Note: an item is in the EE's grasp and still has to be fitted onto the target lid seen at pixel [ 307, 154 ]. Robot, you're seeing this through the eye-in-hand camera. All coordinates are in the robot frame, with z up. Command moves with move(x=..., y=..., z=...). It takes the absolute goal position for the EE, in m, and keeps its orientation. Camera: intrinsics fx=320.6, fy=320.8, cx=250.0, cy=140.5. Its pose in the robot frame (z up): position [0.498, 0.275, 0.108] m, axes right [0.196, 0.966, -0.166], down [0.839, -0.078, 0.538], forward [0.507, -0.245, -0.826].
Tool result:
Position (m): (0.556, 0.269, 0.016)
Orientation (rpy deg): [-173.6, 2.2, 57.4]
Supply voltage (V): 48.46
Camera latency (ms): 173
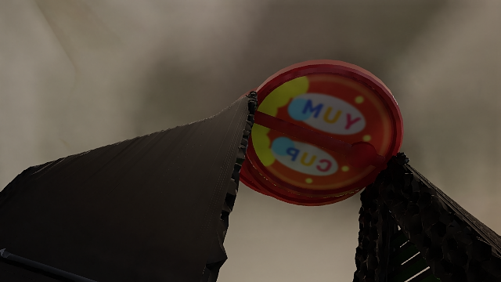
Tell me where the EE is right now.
(0.556, 0.269, 0.016)
